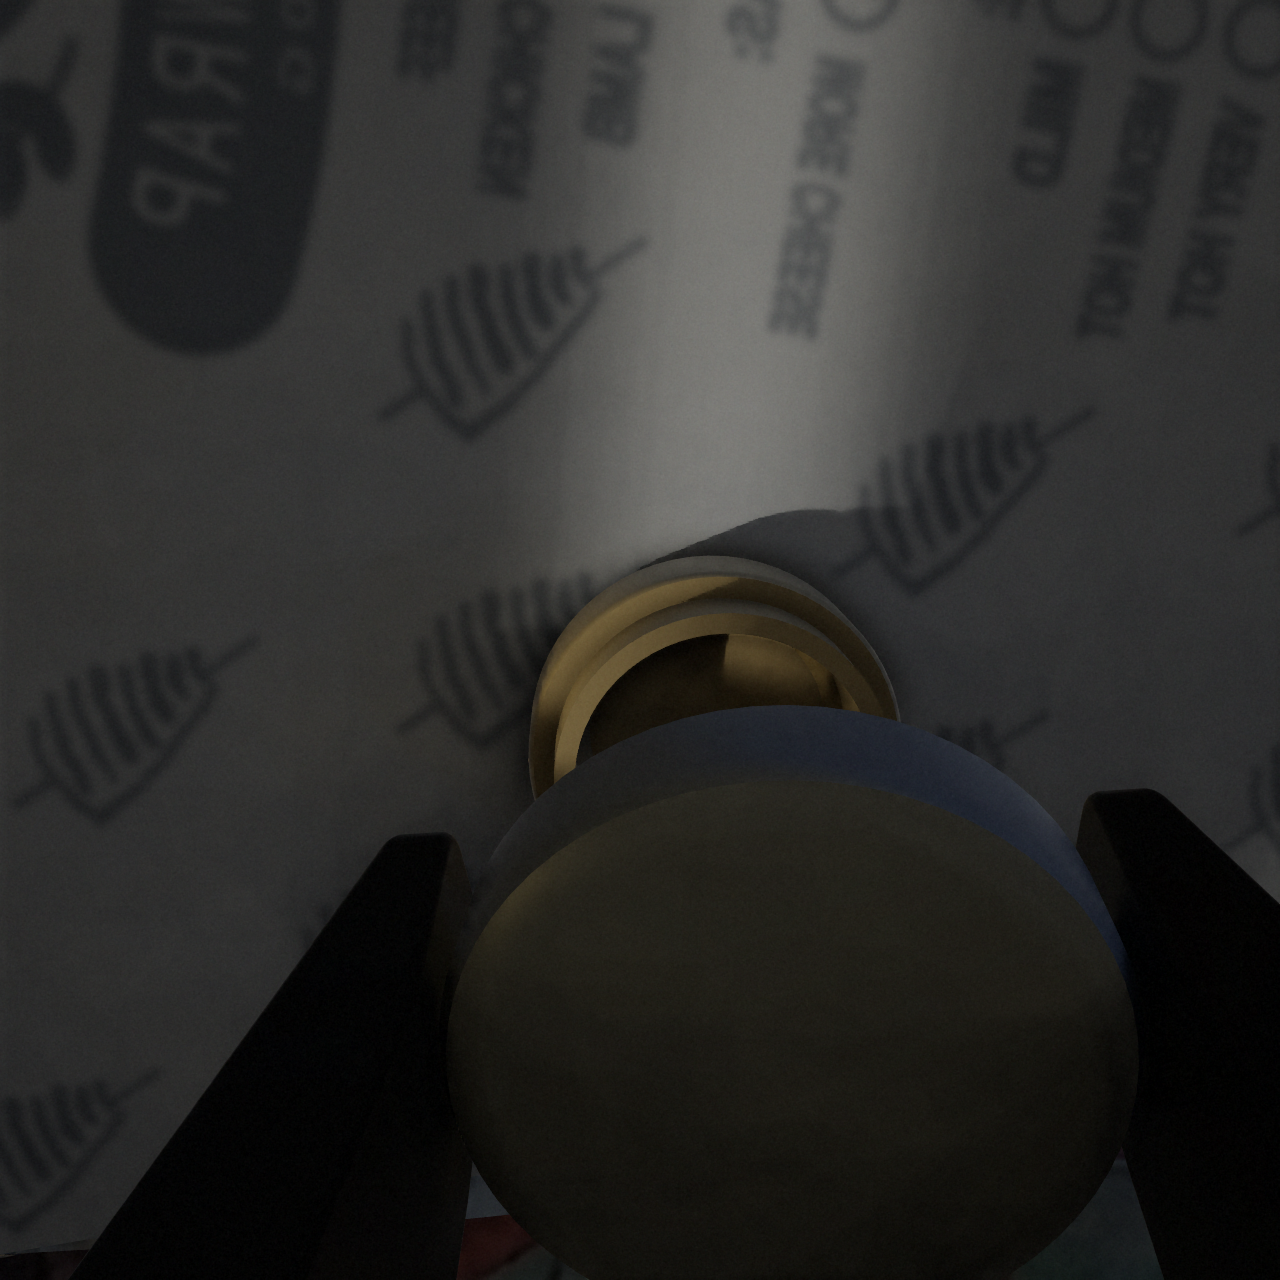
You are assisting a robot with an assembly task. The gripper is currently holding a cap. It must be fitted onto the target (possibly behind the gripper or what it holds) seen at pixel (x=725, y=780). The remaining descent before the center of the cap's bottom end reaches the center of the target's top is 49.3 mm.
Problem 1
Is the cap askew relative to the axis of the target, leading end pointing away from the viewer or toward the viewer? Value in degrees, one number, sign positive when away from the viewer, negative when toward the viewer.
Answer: -6.4
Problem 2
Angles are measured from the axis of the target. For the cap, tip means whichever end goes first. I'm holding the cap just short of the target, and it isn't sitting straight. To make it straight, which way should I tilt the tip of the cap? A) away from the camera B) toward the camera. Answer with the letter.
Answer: A
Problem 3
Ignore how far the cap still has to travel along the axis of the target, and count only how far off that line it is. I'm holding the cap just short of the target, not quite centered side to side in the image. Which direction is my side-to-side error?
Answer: Leftward.
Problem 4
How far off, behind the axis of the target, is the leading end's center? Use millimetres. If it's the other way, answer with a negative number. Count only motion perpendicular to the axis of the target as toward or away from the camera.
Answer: -4.4
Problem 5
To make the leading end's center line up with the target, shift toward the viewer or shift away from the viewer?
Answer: away
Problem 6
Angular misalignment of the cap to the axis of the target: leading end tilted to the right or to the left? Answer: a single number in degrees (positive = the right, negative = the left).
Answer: 8.8
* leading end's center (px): (780, 992)
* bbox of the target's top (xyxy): [553, 613, 894, 937]
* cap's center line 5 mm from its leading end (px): (783, 1047)
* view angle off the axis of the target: 20.7 degrees
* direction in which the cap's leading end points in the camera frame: [0.06, -0.38, 0.92]
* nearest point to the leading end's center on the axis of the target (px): (816, 1048)
